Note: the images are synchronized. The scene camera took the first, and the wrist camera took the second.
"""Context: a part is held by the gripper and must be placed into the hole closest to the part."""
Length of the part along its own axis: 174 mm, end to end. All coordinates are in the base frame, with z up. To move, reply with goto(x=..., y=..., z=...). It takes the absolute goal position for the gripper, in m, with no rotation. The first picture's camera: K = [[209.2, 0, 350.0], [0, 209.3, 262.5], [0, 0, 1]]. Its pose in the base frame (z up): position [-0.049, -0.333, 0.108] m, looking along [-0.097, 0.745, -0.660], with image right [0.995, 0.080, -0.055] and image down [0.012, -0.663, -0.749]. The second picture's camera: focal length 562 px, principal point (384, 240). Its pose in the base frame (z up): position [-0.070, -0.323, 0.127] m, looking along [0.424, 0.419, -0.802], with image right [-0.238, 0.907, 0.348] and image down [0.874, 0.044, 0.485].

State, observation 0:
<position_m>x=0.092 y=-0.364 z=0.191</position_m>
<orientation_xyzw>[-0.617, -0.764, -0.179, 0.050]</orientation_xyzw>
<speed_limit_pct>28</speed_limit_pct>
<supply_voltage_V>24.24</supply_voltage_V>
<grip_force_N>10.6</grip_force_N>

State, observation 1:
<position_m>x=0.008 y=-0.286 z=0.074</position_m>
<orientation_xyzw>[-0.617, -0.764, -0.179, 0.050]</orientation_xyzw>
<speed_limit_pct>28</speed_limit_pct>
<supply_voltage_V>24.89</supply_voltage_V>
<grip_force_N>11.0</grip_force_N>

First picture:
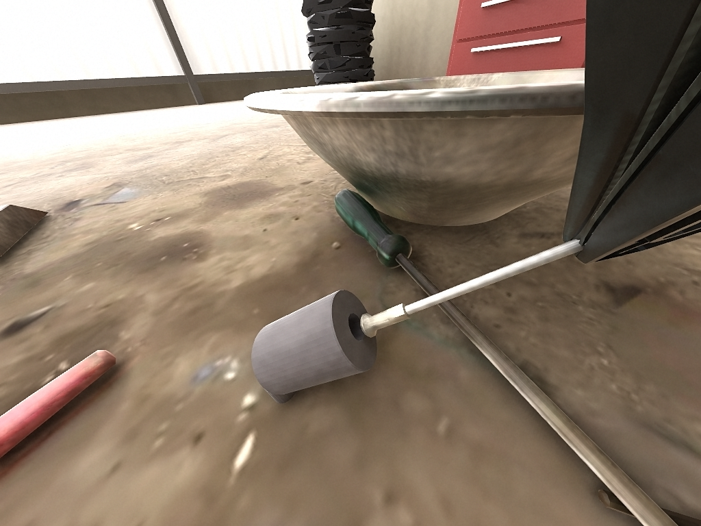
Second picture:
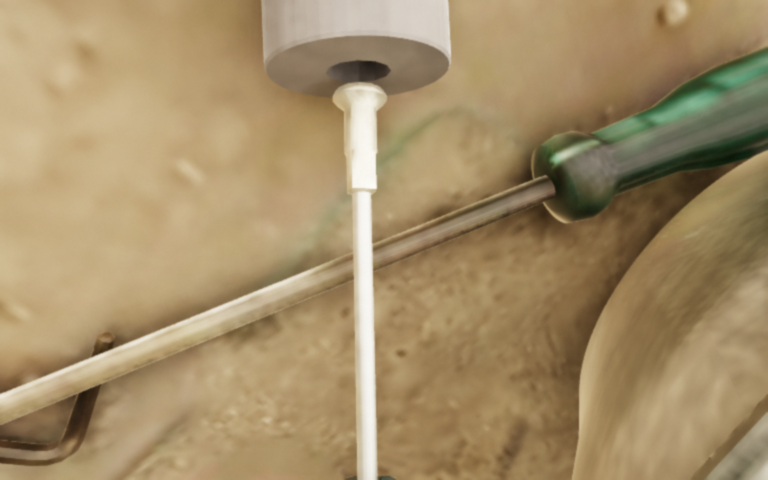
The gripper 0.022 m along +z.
goto(x=0.008, y=-0.286, z=0.096)

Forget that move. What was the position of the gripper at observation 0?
x=0.092 y=-0.364 z=0.191
